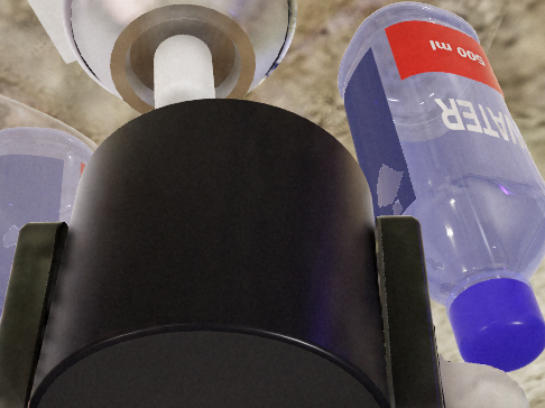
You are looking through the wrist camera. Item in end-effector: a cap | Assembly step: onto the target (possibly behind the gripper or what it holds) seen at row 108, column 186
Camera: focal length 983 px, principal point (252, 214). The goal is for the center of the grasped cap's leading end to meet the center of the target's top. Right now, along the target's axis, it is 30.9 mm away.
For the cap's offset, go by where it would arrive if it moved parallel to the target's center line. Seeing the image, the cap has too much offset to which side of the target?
The right
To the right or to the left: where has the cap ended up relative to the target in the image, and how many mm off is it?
To the right, 5.5 mm
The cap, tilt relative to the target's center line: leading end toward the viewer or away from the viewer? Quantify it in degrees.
2° away
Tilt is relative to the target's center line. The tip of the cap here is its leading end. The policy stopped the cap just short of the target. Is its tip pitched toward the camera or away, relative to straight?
Its tip is pitched away from the camera.
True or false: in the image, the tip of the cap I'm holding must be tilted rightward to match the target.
False
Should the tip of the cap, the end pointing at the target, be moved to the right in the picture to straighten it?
No
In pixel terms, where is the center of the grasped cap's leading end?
(224, 217)
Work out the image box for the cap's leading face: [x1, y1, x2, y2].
[77, 96, 372, 316]
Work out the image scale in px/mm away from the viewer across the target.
4.1
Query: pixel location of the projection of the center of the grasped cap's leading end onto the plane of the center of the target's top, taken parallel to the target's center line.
(214, 108)
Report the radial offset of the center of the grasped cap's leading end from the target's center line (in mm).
5.5
